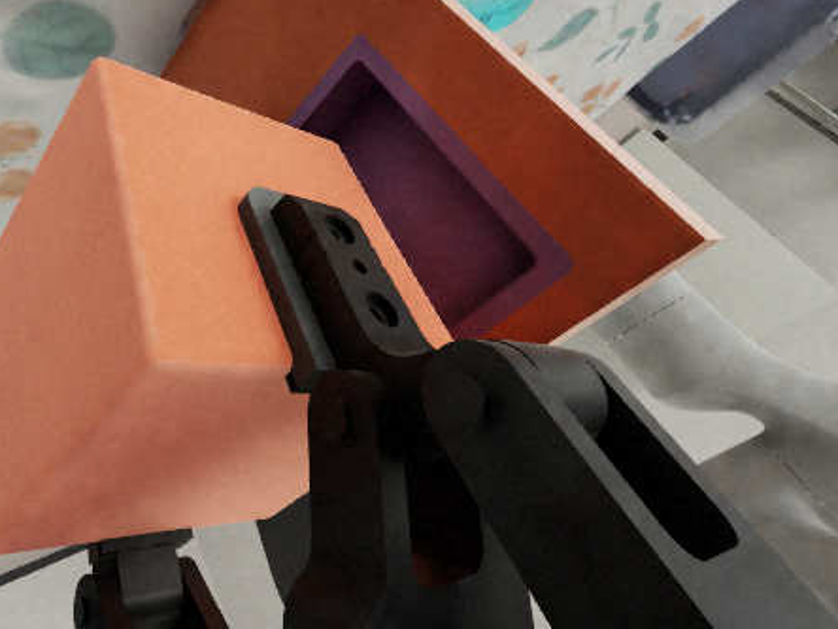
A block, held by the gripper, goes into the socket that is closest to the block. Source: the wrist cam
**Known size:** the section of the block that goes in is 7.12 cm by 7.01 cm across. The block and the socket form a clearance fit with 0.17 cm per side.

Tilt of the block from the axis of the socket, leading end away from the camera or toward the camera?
Toward
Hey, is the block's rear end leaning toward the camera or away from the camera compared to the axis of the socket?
Away
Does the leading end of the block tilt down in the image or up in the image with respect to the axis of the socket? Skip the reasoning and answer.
Down
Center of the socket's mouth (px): [344, 236]
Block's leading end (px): [306, 322]
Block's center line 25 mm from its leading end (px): [230, 314]
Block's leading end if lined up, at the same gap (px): [306, 237]
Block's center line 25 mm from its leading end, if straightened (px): [239, 335]
